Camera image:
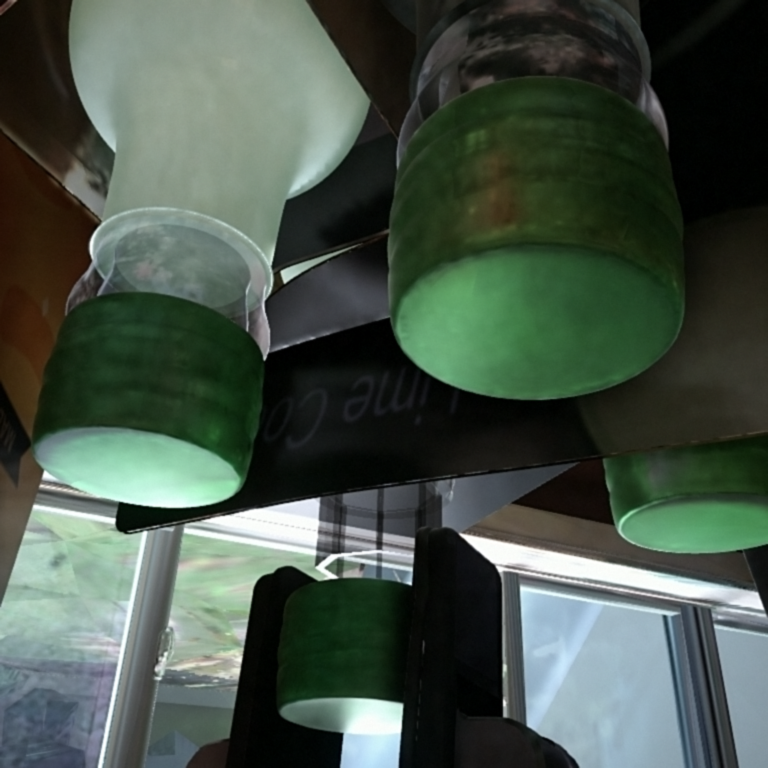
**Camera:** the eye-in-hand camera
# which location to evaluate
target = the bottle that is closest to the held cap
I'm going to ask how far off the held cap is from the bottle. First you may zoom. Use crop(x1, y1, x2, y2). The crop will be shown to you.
crop(260, 498, 530, 768)
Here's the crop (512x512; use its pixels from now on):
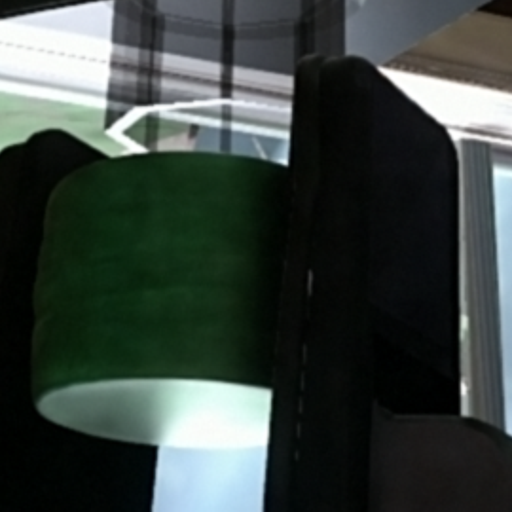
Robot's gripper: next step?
Swing the held cap's rear end 6° farther from the camera, pivoting on its leading end. Shift the held cap 2.1 mm right. Then slide it straight on.
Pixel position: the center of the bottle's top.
(224, 136)
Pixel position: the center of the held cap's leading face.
(197, 201)
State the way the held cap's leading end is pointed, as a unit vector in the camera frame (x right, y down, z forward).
[0.03, -0.81, 0.59]
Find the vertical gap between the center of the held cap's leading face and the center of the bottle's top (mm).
5.6
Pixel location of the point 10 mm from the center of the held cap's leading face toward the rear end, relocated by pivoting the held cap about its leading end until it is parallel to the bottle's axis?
(191, 323)
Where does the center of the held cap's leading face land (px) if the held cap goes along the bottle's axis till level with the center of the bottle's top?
(200, 137)
